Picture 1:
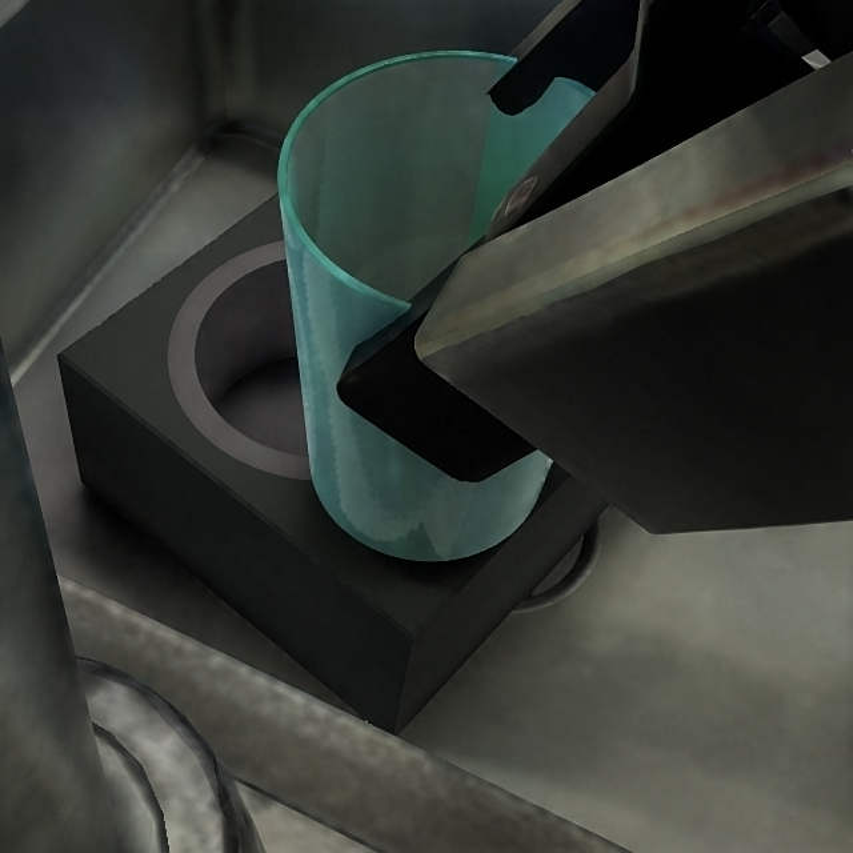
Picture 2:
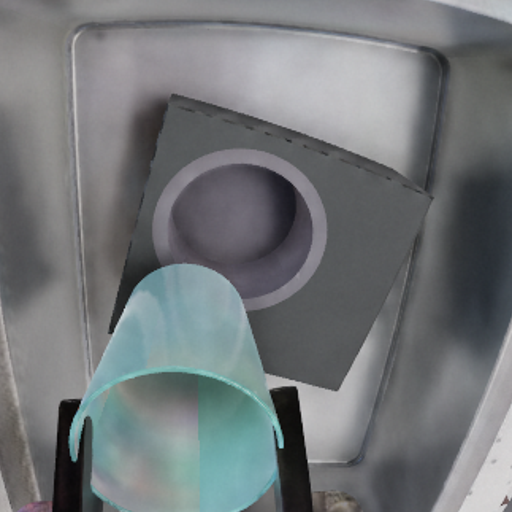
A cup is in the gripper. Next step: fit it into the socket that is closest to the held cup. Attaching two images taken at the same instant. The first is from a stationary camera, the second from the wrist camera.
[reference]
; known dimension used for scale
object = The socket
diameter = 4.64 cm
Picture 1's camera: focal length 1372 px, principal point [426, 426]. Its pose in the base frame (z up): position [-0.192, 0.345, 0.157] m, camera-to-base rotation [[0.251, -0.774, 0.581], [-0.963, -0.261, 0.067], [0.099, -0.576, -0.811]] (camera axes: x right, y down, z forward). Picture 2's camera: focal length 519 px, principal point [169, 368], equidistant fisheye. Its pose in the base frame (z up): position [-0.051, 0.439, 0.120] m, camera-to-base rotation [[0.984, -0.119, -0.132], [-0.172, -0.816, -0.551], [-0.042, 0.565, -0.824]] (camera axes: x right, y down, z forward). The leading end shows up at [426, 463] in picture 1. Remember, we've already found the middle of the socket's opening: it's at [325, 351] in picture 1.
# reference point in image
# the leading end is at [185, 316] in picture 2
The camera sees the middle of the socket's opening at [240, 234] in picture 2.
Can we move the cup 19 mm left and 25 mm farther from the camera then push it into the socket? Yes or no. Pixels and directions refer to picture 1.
Yes. It's already straight, so go ahead.
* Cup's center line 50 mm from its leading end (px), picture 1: [455, 256]
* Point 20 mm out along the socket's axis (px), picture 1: [330, 276]
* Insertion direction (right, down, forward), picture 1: [-0.10, 0.58, 0.81]
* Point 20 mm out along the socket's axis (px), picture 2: [246, 258]
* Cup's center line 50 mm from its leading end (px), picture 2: [180, 411]
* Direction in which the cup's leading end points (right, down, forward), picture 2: [0.05, -0.55, 0.84]
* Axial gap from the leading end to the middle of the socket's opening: 6 mm
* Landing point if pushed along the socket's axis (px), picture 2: [185, 308]
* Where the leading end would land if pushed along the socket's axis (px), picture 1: [423, 481]
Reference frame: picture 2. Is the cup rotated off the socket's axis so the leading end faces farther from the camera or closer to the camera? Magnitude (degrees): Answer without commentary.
Farther, 1.3°
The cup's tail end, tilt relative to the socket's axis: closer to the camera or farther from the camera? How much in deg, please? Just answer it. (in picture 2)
Closer, 1.3°
